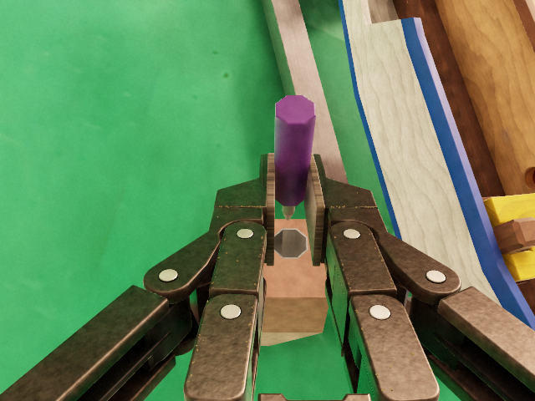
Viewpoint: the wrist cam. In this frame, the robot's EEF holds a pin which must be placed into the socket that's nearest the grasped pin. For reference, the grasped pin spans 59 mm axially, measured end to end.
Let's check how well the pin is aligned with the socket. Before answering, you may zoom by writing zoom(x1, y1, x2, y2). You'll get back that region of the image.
zoom(220, 90, 400, 270)
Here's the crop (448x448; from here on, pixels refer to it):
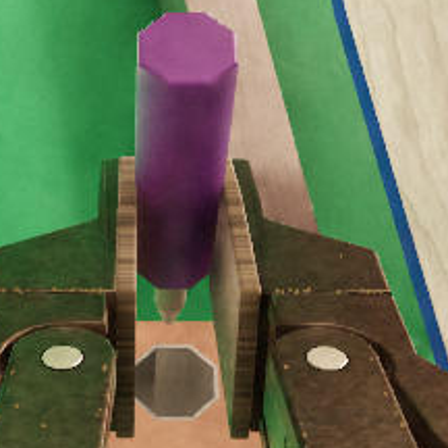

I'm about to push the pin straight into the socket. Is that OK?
Not yet. Swing the pin's rear end 5.0° away from the viewer, pivoting on its leading end. Move the pin 1 mm to the right and 3 mm toward the viewer. Then guide it straight in.
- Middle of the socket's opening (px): [173, 381]
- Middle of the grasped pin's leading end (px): [168, 320]
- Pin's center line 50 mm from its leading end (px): [184, 99]
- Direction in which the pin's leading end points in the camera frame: [0.00, 0.54, 0.84]
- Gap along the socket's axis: 12 mm
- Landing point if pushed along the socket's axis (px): [165, 363]
